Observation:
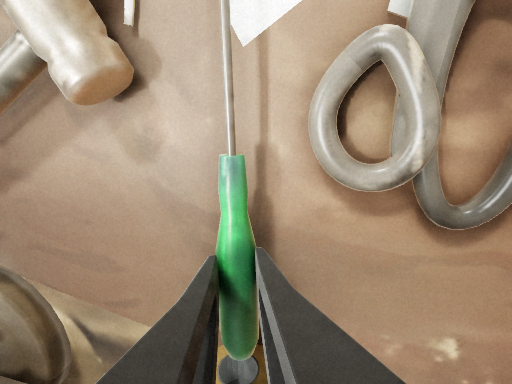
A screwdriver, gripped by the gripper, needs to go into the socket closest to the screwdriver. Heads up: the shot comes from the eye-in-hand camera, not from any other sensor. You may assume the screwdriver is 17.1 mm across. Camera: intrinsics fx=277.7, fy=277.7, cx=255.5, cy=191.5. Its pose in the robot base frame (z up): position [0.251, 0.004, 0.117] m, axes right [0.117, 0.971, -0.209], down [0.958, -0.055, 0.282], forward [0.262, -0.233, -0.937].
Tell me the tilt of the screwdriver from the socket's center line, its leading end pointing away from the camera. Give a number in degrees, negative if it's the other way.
0.1

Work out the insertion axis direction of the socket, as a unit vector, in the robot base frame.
[1.00, -0.09, 0.00]

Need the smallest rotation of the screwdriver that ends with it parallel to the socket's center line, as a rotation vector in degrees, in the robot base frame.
[0, 0, 0]

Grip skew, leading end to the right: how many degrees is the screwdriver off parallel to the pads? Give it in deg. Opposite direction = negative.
-0.6

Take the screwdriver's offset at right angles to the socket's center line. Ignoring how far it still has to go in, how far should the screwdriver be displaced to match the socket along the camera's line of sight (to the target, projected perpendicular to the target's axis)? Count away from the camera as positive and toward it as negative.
-2.4 mm

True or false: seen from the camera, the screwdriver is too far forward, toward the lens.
False

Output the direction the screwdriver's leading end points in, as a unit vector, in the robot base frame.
[1.00, -0.10, 0.00]

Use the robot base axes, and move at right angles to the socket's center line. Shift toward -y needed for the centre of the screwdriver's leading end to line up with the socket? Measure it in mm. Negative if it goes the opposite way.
0.8
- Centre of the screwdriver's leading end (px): [240, 350]
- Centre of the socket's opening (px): [238, 369]
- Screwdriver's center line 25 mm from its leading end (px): [238, 305]
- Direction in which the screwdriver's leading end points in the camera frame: [0.02, 0.96, 0.28]
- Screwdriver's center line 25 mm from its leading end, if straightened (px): [238, 304]
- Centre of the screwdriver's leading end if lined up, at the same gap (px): [237, 355]
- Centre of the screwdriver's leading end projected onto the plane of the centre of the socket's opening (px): [241, 364]
